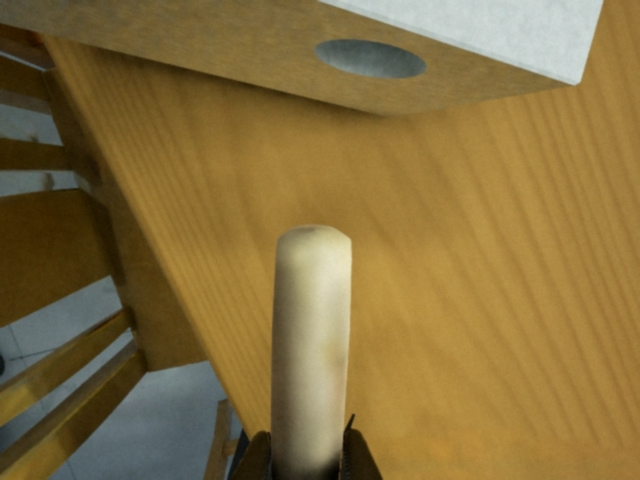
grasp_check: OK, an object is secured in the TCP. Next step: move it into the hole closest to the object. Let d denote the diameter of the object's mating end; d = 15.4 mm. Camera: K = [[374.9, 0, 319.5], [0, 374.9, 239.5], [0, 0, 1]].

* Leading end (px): (314, 230)
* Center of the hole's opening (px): (369, 61)
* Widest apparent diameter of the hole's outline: 114 px
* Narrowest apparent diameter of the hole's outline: 35 px
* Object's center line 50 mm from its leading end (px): (306, 441)
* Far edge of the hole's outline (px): (365, 75)
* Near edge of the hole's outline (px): (375, 41)
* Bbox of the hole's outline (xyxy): [313, 39, 426, 78]
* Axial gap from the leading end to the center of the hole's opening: 29.6 mm
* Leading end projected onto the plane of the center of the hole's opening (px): (344, 56)

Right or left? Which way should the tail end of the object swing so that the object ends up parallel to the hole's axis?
Left

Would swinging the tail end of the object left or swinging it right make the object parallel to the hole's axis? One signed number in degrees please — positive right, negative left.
-7

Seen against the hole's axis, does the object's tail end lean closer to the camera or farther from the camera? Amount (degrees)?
Farther, 9°

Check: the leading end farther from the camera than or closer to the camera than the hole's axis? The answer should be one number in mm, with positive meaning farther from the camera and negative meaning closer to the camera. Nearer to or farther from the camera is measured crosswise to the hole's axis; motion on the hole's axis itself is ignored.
-0.2
